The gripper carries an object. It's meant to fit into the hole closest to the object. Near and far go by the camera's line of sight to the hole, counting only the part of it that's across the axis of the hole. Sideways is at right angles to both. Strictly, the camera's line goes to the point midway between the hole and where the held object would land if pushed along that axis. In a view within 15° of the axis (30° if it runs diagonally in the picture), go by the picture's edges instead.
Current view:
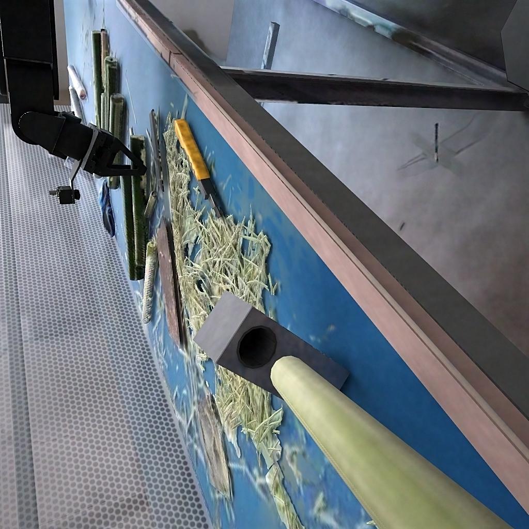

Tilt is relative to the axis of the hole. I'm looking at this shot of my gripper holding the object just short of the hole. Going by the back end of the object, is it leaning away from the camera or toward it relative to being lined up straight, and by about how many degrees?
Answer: Toward the camera, 21.8°
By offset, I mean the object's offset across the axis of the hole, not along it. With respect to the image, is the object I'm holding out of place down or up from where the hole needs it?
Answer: down
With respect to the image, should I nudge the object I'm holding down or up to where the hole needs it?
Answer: up
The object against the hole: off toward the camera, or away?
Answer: away
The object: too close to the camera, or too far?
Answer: Too far
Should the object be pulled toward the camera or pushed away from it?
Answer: pulled
